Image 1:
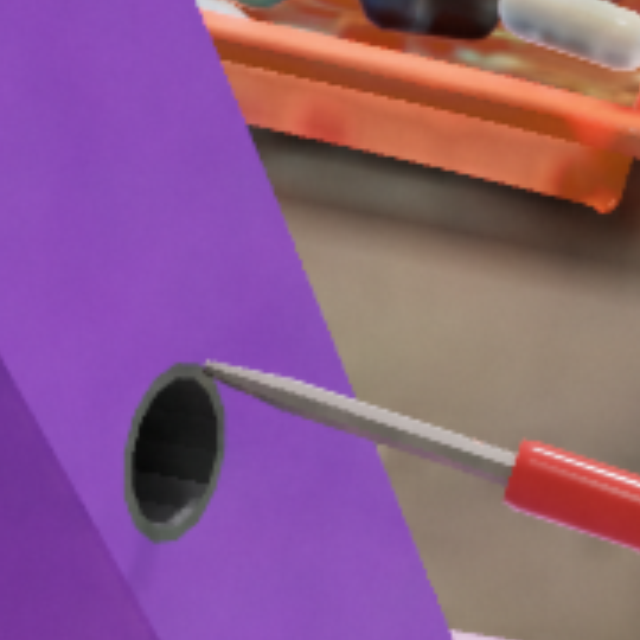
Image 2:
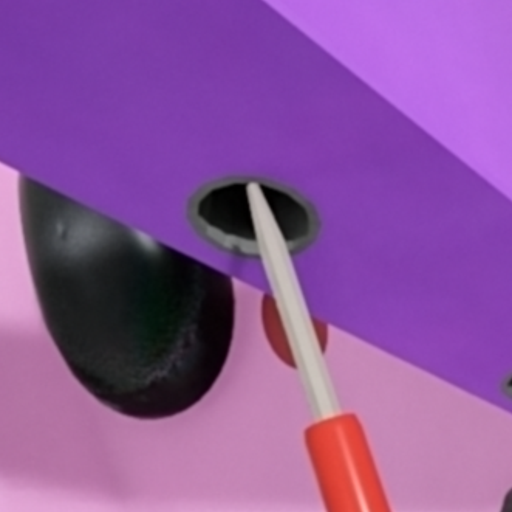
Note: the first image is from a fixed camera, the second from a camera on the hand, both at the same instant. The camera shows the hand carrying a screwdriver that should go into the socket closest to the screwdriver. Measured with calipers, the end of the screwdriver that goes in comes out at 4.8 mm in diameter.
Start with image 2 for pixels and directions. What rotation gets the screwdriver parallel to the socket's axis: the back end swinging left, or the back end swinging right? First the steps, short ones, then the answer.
Leading end at (252, 186)
20 mm back along its center line: (322, 400)
If it were straight, that would be at (229, 394)
The difference has a component of 94.7 px right
At about 13.34 px/mm, that's 94.7 / 13.34 = 7.1 mm
Its back end leans asin(7.1 / 20) = 21° that way, so its leading end points left
Answer: Left
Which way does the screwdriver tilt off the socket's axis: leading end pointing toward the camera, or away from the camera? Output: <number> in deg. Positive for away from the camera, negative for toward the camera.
-8
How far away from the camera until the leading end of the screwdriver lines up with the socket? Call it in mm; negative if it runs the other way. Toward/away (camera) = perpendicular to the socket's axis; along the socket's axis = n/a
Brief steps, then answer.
Image 2: leading end at (252, 186), socket at (254, 220)
Image 1: leading end at (204, 367), socket at (176, 452)
Let g be the gap along the axis, d the offset away from image 2's camera, and s the offset to the right in image 2
s ≈ -0.5 mm
In image 2 it looks -2.9 mm out along the axis: 0.78 g + 0.62 d = -2.9
In image 1 it looks -6.0 mm across the axis (down is positive): 1.0 d + 0.04 s = -6.0
Solving: g = 1.0 mm, d = -6.0 mm
Answer: +6.0
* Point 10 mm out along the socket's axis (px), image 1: (303, 476)
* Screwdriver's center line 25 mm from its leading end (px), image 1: (556, 485)
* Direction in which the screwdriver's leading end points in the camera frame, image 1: [-0.94, -0.31, 0.10]
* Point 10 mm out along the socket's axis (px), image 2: (245, 311)
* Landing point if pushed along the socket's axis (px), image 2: (253, 176)
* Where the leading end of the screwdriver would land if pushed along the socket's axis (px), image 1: (191, 364)
